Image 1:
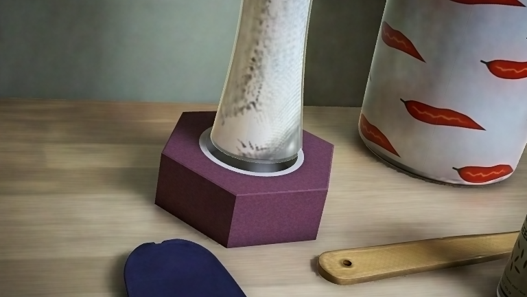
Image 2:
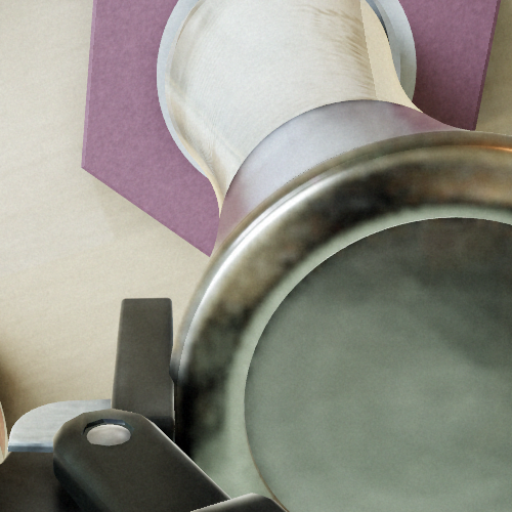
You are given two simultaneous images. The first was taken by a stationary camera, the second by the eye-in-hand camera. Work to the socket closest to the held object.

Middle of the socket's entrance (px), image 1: [251, 148]
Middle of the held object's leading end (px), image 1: [256, 142]
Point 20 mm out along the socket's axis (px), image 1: [256, 121]
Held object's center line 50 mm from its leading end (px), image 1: [266, 72]
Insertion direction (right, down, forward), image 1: [-0.17, 0.86, 0.47]
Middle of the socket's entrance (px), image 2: [285, 76]
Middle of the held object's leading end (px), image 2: [278, 82]
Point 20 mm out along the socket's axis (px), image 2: [291, 87]
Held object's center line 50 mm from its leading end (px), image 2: [300, 126]
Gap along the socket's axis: 3.9 mm
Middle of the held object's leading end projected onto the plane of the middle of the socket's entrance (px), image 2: [277, 80]
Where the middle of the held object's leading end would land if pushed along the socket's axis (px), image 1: [255, 147]
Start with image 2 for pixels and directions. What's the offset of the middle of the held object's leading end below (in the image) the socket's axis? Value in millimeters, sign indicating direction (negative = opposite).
1.2
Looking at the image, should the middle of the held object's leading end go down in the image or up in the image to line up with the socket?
Up
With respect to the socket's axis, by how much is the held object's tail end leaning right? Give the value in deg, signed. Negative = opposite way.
2
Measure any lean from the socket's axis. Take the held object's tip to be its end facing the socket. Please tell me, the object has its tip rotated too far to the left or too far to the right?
Too far to the left.
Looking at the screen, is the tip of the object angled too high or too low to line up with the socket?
Too high
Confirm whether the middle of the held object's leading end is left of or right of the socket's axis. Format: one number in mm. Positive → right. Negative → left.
-2.2
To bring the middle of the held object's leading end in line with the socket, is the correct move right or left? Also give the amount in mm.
Right, 2.2 mm
